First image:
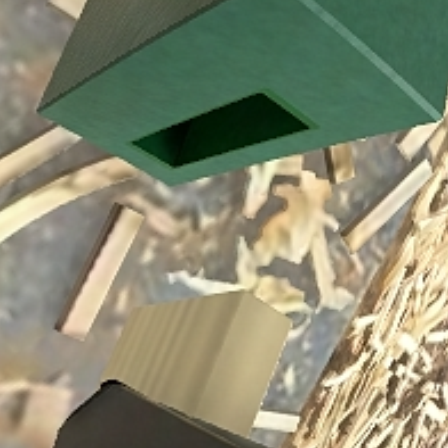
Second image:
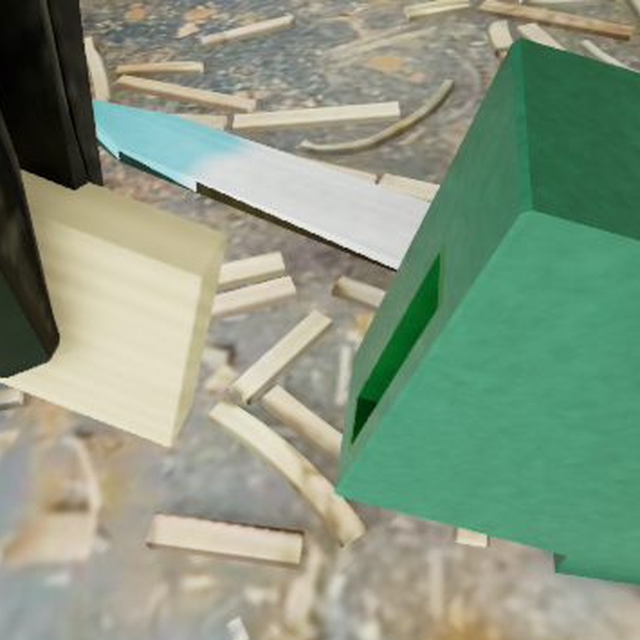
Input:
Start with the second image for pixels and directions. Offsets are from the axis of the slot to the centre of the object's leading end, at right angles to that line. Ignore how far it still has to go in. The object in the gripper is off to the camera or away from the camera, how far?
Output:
To the camera, 4.9 mm.
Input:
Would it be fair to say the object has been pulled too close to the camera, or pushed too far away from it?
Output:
pulled
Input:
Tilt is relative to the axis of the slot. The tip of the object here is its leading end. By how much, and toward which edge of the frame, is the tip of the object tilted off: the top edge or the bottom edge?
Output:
6° toward the bottom edge
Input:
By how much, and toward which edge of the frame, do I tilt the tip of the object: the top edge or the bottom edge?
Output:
6° toward the top edge
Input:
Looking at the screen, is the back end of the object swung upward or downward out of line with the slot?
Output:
upward
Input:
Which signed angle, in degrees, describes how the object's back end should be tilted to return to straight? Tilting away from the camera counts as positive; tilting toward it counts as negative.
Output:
-3°
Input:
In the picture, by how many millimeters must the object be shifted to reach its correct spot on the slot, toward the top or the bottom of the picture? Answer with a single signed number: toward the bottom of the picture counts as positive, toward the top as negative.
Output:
-5.4 mm
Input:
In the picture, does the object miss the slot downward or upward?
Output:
It misses downward in the picture.
